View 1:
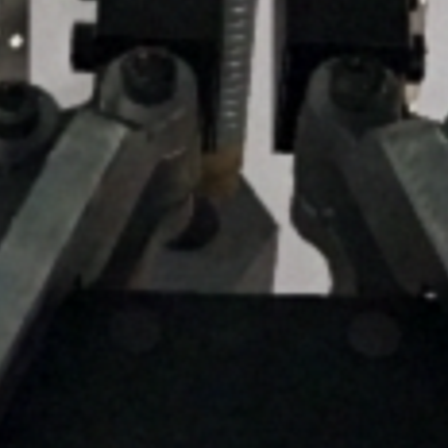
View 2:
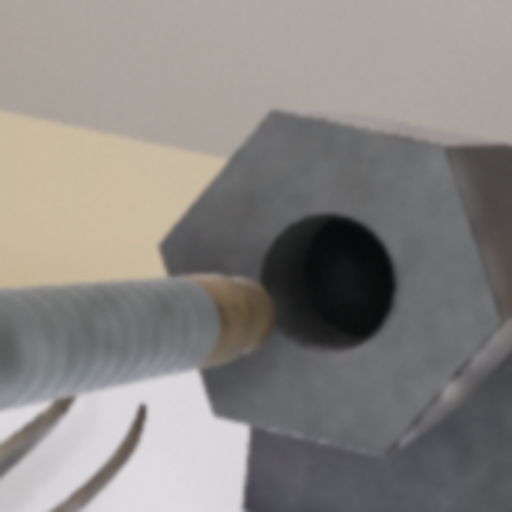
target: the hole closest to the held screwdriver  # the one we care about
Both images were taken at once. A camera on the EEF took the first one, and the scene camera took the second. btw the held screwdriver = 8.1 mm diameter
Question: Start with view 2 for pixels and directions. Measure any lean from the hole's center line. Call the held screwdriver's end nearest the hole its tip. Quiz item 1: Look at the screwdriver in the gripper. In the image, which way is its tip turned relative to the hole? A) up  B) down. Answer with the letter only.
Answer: B
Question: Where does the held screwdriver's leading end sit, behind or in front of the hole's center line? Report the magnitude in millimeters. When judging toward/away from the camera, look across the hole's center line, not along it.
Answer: Behind, 7.4 mm
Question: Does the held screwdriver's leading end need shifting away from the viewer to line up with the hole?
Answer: No
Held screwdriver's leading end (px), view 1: [218, 188]
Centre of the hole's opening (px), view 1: [183, 221]
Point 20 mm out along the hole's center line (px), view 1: [184, 151]
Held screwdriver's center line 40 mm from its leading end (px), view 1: [228, 41]
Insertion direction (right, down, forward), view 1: [-0.09, 0.67, 0.74]
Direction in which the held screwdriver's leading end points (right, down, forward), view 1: [-0.09, 0.63, 0.77]
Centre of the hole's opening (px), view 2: [327, 283]
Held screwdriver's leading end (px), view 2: [242, 315]
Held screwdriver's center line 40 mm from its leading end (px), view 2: [65, 340]
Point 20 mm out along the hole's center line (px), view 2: [262, 300]
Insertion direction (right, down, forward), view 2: [0.16, -0.02, 0.99]
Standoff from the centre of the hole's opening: 4.8 mm
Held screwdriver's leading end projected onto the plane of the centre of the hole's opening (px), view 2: [258, 310]
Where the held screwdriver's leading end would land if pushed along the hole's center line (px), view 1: [217, 205]
